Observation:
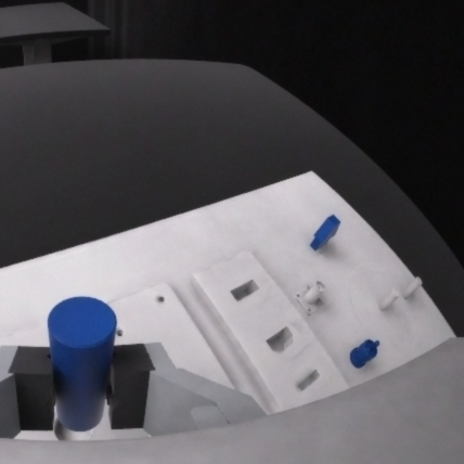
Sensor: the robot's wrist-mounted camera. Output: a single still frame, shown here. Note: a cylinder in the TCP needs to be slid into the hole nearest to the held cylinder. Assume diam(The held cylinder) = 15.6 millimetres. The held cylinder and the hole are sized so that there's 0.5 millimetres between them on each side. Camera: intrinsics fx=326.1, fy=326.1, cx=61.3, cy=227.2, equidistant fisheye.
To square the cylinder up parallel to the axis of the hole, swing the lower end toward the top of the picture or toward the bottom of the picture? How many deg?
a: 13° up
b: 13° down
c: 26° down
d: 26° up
a
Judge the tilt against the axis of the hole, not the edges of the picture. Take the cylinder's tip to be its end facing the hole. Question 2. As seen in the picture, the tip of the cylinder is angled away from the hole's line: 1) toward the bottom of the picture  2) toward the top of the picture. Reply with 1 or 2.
1
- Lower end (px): [80, 411]
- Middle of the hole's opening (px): [73, 427]
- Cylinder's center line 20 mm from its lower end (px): [80, 383]
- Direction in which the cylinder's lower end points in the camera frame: [0.03, 0.84, 0.54]
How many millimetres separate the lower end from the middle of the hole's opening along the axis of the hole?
Can't tell exactly from nearly end-on: roughly 28 to 44 mm. A look from the side would help.
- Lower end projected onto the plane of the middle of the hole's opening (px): [78, 427]
